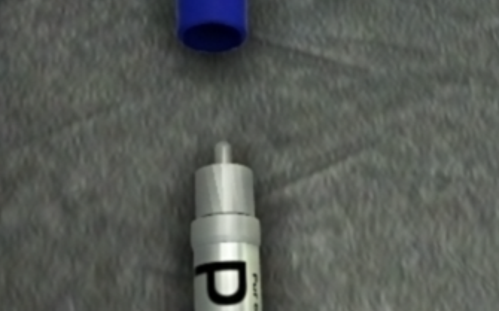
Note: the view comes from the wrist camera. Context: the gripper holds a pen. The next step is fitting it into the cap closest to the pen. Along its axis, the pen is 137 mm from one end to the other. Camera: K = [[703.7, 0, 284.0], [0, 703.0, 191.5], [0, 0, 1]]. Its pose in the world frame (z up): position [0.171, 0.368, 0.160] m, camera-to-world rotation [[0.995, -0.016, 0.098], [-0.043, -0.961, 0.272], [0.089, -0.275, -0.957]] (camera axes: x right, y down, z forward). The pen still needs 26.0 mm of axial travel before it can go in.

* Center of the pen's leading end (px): [222, 141]
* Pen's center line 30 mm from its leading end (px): [227, 271]
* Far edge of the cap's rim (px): [212, 51]
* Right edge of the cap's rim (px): [242, 38]
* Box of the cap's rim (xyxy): [182, 22, 242, 51]
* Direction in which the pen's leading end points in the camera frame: [-0.06, -0.95, 0.31]
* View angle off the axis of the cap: 62 degrees
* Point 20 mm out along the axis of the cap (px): [213, 116]
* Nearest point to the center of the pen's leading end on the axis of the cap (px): [214, 141]
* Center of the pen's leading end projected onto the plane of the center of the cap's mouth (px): [220, 38]
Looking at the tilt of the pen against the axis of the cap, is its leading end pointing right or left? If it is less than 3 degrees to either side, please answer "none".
none
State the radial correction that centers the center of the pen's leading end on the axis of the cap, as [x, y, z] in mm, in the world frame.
[-2.0, 0.0, 0.1]
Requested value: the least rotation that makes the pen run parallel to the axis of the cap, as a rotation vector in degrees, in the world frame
[3, 0, -1]
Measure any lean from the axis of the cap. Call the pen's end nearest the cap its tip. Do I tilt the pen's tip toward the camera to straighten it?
Yes.
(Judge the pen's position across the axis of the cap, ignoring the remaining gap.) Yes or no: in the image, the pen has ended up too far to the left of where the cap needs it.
No
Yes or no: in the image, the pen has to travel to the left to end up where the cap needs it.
Yes
